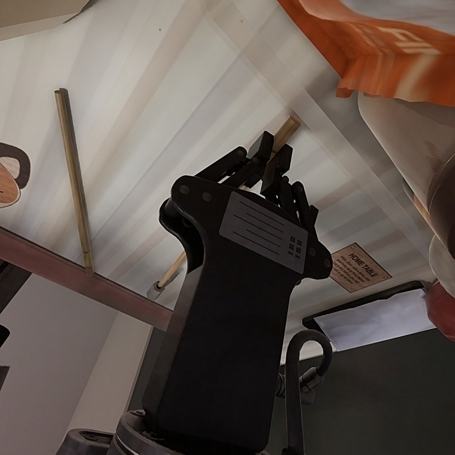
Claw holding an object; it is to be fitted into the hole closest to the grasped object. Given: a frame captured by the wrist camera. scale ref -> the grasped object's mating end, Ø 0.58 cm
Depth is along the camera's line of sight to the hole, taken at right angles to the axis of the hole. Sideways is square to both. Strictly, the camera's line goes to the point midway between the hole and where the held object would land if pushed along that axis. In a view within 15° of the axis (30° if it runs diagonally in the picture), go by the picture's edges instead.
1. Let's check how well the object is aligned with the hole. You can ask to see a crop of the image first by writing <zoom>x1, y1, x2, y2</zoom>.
<zoom>120, 250, 220, 350</zoom>
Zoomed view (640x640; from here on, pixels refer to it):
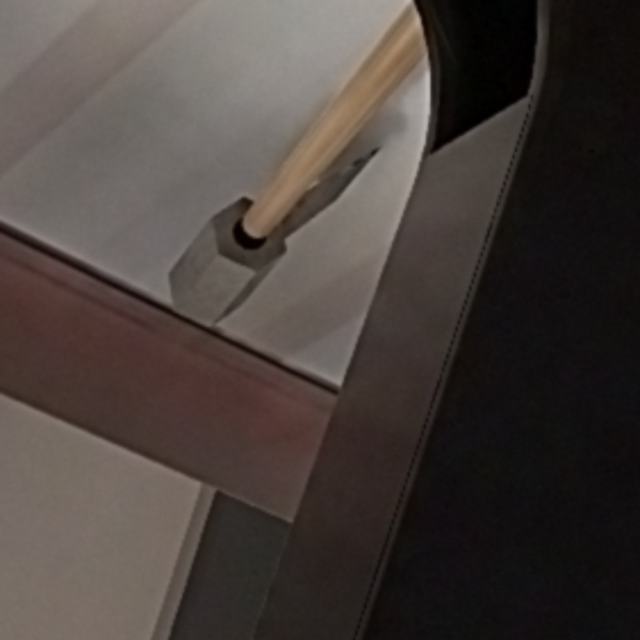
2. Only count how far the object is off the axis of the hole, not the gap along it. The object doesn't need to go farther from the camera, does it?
No, it doesn't.
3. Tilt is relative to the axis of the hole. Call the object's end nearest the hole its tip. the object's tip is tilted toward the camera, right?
no
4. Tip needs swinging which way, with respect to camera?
Toward the camera.
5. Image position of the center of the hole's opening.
[249, 233]
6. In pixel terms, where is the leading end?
[256, 224]
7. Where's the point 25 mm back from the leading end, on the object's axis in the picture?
[302, 169]
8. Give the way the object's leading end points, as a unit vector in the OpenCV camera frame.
[-0.49, 0.54, 0.68]
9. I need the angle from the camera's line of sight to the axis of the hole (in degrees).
32°
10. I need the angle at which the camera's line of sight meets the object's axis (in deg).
28°
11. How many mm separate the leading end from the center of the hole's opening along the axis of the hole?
1.4 mm
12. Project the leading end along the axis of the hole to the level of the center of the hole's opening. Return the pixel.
[254, 227]
